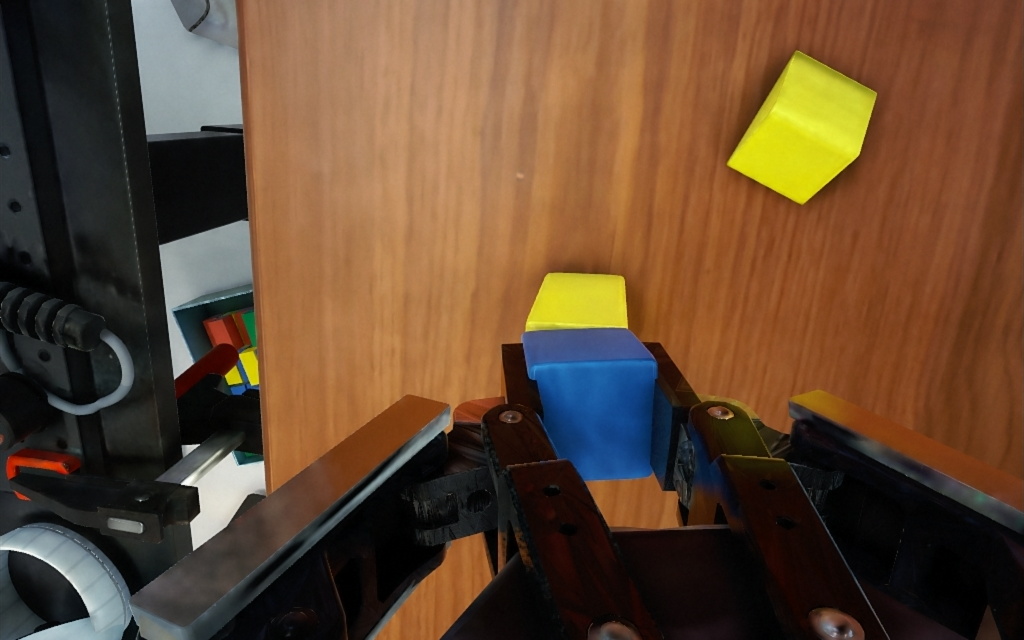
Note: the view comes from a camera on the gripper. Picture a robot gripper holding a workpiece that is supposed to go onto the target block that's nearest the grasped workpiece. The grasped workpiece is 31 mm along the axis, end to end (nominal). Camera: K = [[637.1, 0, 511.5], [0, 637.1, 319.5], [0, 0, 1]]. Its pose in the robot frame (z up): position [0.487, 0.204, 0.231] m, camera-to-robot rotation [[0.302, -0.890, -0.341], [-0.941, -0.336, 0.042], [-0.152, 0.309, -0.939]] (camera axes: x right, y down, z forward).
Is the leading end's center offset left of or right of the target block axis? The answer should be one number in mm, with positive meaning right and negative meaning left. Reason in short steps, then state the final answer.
Leading end at (573, 379), target block at (574, 372)
Gap along the axis ≈ 6.2 mm
Pushed straight on, it lands at (575, 371)
Its miss has a component of 0.5 px right
Scale that way ≈ 3.5 px/mm
Offset = 0.5 / 3.5 = 0.1 mm
Final answer: 0.1
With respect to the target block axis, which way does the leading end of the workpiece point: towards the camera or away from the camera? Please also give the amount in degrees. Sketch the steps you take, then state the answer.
Leading end at (573, 379)
30 mm back along its center line: (592, 422)
If it were straight, that would be at (566, 430)
The difference has a component of 10.6 px towards the camera
At about 3.84 px/mm, that's 10.6 / 3.84 = 2.8 mm
Its tail end leans asin(2.8 / 30) = 5° that way, so its leading end points away from the camera
Final answer: away, 5 degrees
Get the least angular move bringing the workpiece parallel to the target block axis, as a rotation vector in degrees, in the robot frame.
[-10, -7, 0]
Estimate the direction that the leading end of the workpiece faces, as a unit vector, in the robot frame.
[-0.13, 0.17, -0.98]
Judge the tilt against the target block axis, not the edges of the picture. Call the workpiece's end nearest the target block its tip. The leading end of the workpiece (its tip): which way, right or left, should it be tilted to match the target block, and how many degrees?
Right, 11°
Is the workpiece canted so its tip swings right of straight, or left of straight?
Left
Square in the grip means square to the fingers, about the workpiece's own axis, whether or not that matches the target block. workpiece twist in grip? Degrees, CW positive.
-2°
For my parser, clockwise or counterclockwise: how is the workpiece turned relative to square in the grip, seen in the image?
counterclockwise
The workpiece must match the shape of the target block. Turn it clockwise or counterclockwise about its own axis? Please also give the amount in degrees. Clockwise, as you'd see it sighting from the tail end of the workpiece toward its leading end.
clockwise, 1 degree
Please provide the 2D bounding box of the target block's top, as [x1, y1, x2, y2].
[523, 321, 628, 421]
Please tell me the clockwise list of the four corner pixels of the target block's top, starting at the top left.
(524, 321), (628, 326), (623, 421), (523, 414)
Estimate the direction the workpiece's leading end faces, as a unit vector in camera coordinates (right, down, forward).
[-0.05, -0.24, 0.97]
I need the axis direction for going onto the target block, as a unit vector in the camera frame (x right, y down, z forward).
[0.15, -0.31, 0.94]
